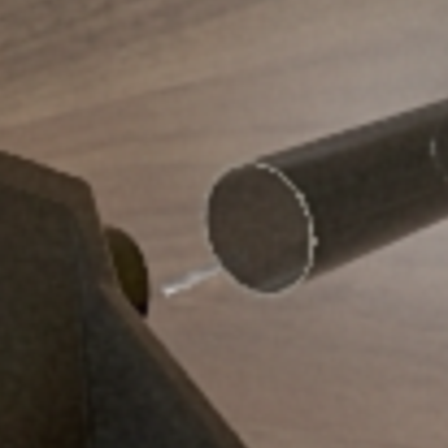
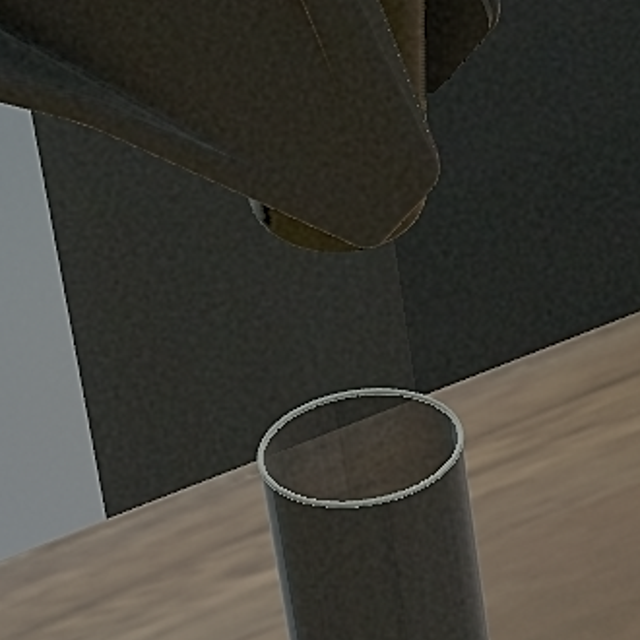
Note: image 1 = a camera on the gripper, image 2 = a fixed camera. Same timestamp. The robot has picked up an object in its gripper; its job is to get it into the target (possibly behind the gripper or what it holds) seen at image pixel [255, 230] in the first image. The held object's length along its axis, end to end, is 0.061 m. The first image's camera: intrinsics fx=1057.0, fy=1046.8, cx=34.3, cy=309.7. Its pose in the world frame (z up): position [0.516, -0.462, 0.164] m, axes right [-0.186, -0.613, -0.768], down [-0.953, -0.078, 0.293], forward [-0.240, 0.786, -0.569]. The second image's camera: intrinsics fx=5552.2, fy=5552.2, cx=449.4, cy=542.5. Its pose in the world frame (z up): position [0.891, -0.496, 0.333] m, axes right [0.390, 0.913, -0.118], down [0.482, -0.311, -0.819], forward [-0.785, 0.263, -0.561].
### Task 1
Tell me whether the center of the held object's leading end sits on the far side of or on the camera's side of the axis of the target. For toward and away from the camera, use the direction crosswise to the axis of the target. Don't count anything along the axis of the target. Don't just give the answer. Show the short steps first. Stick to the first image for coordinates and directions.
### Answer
The first image: leading end at [108, 288], target at [255, 230]
The second image: leading end at [337, 194], target at [359, 445]
Let g be the gap along the axis, d the offset away from the first image's camera, and s the offset downward in the first image
s ≈ 0.3 mm
In the first image it looks 18.9 mm out along the axis: 0.68 g + 0.73 d = 18.9
In the second image it looks 1.4 mm across the axis (right is positive): 0.82 d - 0.57 s = 1.4
Solving: g = 25.7 mm, d = 1.9 mm
So: Far side
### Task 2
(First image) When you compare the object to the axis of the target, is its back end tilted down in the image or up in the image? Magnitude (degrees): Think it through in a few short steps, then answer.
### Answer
Leading end at [108, 288]
10 mm back along its center line: [42, 291]
If it were straight, that would be at [45, 312]
The difference has a component of 20.4 px up in the image
At about 8.51 px/mm, that's 20.4 / 8.51 = 2.4 mm
Its back end leans asin(2.4 / 10) = 14° that way, so its leading end points down in the image
So: Up, 14 degrees
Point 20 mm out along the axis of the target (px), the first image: [150, 270]
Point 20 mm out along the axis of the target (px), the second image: [331, 259]
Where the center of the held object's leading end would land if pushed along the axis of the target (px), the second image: [374, 435]
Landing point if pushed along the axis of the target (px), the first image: [246, 235]
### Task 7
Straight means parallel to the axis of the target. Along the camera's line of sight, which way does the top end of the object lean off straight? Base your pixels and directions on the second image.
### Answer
Toward the camera
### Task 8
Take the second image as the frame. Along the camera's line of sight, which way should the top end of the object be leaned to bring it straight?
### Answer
Away from the camera
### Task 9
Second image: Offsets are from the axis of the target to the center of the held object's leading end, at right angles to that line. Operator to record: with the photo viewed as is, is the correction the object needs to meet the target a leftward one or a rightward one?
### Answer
Leftward
